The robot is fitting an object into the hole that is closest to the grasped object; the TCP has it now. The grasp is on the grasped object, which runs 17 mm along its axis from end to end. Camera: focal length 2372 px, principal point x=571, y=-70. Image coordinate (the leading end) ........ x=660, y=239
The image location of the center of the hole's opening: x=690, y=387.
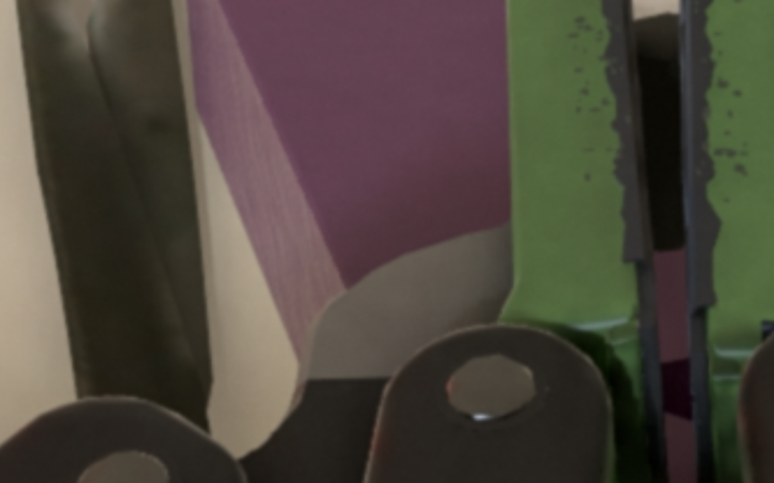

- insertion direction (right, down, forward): [-0.02, 0.84, 0.54]
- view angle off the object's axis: 57 degrees
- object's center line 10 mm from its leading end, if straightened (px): x=665, y=126
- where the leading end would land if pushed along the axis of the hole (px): x=652, y=402
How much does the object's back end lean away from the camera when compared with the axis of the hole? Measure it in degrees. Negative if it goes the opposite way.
7
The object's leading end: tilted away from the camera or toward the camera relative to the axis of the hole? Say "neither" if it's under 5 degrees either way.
toward
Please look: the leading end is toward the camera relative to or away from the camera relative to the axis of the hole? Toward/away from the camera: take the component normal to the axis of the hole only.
toward
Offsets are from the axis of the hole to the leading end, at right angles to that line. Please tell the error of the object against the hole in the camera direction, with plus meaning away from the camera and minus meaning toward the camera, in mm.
-1.8 mm
